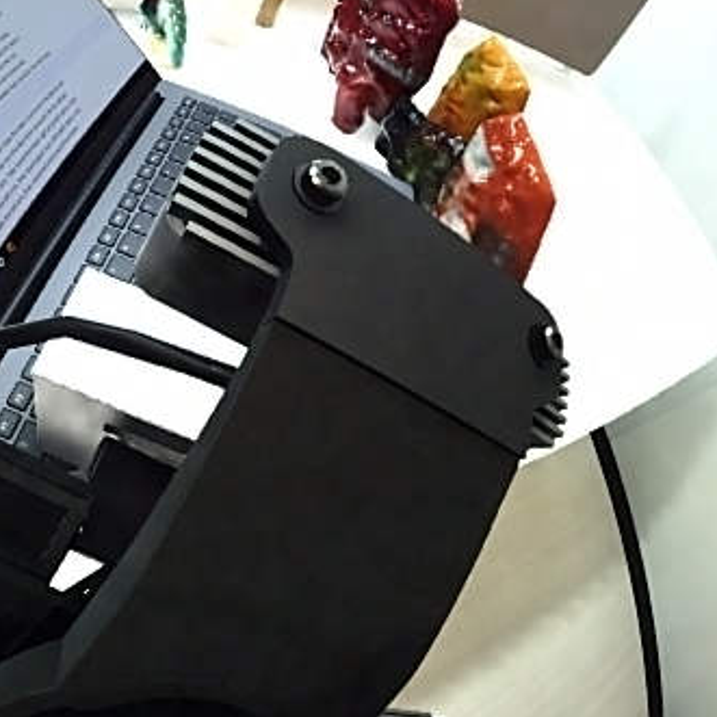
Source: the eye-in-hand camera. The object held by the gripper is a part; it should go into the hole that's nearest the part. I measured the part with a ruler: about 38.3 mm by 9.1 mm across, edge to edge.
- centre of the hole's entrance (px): (156, 448)
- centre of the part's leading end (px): (151, 460)
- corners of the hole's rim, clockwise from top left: (105, 422), (212, 465), (204, 471), (102, 430)
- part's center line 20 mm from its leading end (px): (132, 511)
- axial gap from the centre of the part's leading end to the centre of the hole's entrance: 3 mm
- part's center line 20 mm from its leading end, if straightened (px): (131, 513)
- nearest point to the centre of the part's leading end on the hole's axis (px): (152, 457)
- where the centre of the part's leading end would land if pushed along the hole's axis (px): (154, 451)
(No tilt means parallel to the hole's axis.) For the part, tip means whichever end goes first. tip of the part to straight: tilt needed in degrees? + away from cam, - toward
-7°
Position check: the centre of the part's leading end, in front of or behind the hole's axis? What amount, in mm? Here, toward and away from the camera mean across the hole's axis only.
Hard to tell from this view: somewhere between 1 mm behind and 12 mm behind. I'd look again from closer, or from another side.
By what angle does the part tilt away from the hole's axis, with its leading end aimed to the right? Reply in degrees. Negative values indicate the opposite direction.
-1
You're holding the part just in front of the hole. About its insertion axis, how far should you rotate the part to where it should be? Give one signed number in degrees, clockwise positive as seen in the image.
-9°
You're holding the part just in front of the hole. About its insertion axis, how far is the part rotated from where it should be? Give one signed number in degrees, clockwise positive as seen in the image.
+9°
